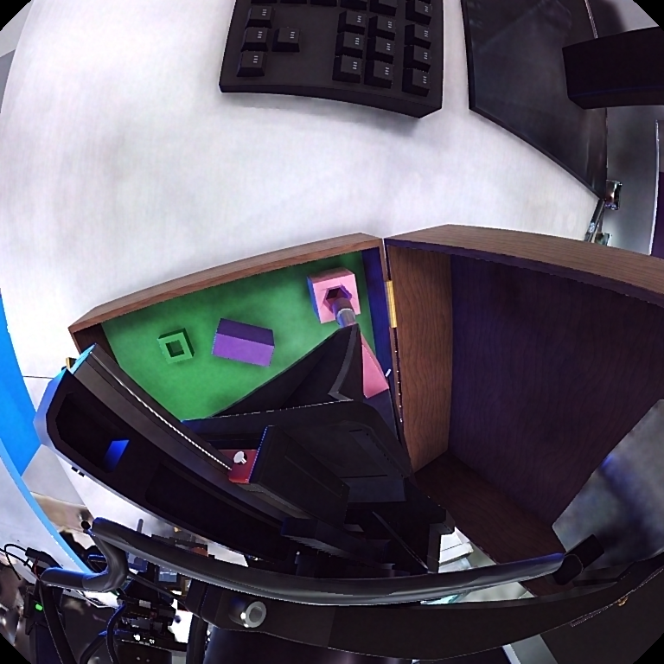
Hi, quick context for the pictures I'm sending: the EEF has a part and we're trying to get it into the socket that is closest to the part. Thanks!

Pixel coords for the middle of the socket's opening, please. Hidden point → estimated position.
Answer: (337, 299)
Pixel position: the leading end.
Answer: (341, 305)
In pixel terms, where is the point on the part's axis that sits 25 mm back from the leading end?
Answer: (349, 328)
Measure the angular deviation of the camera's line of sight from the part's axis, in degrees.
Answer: 30
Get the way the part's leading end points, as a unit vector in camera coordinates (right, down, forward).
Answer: [-0.14, -0.54, 0.83]
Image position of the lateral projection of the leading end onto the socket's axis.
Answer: (339, 301)
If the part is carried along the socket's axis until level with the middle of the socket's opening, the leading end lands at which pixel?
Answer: (339, 303)
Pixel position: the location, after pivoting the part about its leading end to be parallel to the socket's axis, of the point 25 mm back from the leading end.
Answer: (353, 320)
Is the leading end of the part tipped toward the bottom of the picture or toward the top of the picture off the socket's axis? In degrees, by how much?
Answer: 10° up
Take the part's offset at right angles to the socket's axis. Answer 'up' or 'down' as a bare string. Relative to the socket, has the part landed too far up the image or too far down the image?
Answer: down
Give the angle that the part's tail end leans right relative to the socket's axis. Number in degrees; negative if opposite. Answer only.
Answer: -5
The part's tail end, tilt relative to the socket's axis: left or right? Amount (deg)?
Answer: 5° left
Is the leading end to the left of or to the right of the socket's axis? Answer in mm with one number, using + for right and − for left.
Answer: 1
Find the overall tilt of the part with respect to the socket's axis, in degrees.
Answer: 11
